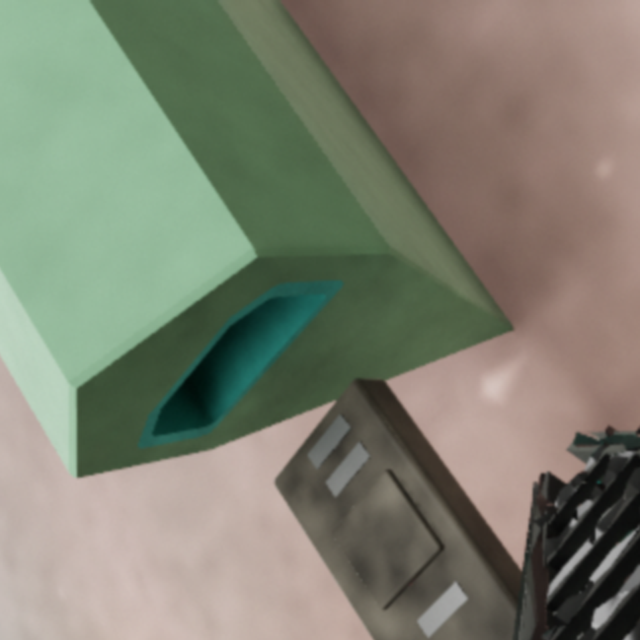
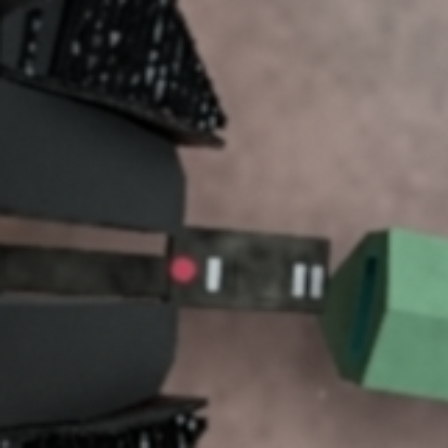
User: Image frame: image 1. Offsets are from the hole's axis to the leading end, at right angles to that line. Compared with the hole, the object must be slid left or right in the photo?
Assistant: Left
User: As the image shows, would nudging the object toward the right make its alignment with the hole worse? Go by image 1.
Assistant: Yes
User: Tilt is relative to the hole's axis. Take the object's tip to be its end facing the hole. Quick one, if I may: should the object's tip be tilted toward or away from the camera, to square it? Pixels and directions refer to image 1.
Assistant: Toward
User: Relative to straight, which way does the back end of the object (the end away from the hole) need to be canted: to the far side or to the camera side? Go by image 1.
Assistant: Far side
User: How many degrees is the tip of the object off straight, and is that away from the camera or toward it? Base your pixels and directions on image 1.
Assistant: 11°, away from the camera
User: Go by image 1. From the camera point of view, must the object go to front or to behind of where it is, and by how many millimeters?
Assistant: To front, 11.4 mm
